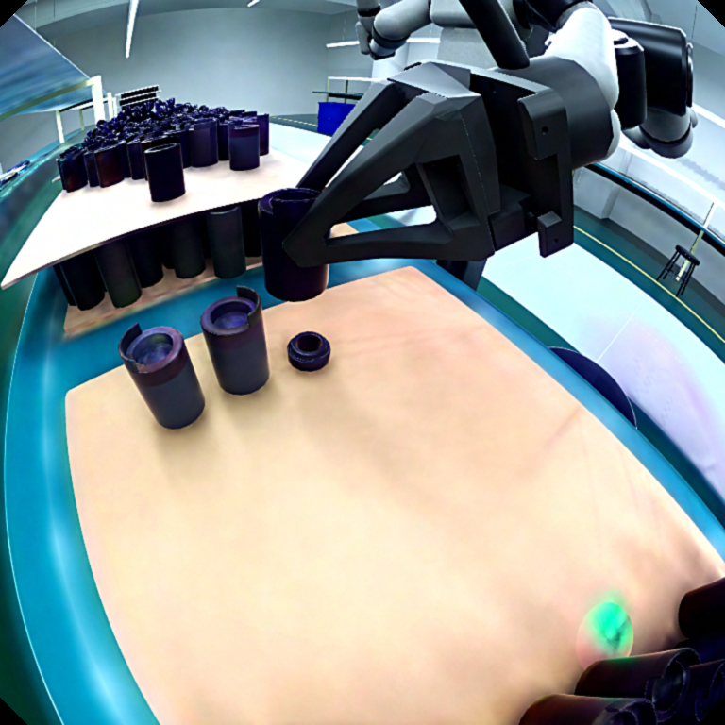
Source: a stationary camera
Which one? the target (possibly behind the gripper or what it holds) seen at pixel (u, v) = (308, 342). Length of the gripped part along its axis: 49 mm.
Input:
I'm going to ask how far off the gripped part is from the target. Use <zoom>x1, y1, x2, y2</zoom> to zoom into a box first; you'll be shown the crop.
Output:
<zoom>200, 150, 440, 390</zoom>
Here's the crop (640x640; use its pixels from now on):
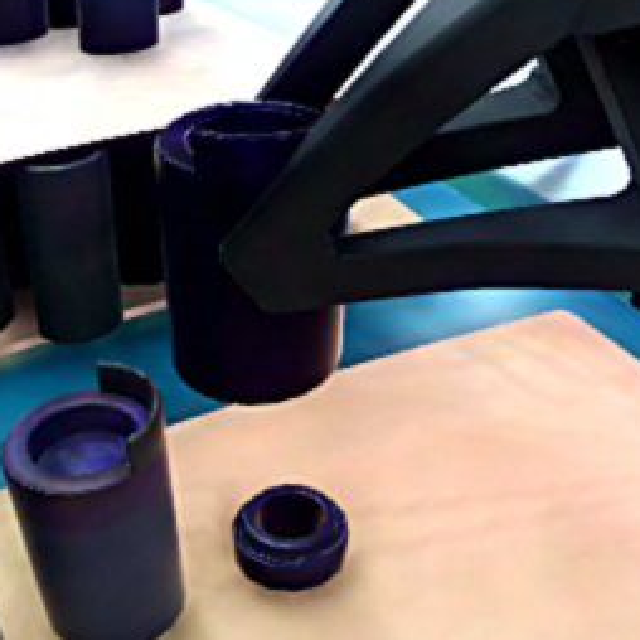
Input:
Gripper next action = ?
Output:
Tilt the gripped part's tail end 5 degrees to the far side, pivoting on its lower end. Move the gripped part 6.0 mm right. Then push it straight on.
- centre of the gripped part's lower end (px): (256, 352)
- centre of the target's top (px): (290, 514)
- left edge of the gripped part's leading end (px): (172, 355)
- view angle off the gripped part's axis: 52 degrees
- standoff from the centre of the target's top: 41.1 mm
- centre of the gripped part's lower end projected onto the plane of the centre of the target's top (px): (262, 518)
